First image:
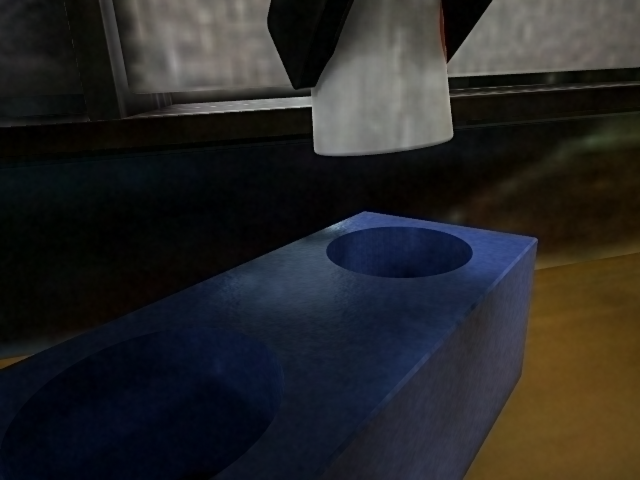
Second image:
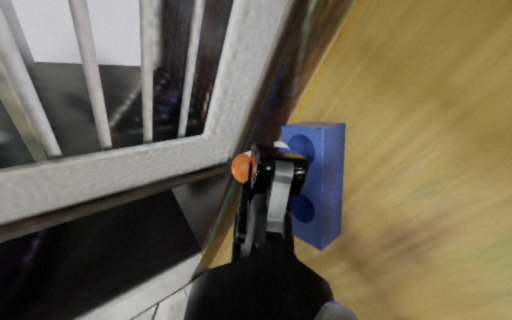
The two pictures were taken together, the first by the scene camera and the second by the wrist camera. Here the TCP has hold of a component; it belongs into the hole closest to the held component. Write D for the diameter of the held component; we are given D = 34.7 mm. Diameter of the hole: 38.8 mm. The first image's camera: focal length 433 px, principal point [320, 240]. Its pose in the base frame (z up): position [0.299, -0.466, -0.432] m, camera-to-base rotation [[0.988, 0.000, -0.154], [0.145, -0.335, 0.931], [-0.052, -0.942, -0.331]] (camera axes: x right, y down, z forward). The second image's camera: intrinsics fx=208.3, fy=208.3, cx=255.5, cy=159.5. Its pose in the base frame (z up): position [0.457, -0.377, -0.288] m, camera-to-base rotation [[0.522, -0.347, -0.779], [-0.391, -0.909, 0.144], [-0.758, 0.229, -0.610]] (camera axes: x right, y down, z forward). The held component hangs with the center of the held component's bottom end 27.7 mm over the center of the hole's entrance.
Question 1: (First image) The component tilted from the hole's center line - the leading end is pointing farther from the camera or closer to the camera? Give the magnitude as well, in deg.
closer, 1°

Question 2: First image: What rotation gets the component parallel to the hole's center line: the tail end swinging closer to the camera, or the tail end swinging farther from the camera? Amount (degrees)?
closer, 1°

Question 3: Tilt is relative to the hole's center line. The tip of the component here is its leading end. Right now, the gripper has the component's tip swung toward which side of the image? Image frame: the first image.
Right

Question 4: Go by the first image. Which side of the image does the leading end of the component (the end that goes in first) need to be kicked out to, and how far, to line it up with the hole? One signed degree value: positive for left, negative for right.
4°

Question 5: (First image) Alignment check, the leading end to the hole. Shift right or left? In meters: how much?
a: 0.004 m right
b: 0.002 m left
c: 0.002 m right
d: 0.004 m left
a

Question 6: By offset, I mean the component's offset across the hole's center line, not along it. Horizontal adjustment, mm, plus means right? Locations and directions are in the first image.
4 mm
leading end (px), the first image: [382, 145]
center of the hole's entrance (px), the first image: [397, 248]
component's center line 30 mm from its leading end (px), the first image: [372, 15]
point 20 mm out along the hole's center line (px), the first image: [397, 175]
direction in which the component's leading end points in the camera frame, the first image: [0.12, 0.94, 0.30]
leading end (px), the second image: [281, 156]
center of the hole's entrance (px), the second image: [300, 151]
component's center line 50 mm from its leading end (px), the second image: [242, 169]
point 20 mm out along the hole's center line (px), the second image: [289, 154]
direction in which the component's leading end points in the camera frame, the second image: [0.80, -0.24, 0.55]
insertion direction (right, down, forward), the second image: [0.76, -0.23, 0.61]
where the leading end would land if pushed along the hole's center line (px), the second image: [297, 151]
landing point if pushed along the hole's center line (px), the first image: [382, 247]

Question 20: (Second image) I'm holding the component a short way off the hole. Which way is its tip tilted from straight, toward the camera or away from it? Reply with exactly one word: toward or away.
toward

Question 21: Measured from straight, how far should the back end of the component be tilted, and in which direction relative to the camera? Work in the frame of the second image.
4°, toward the camera
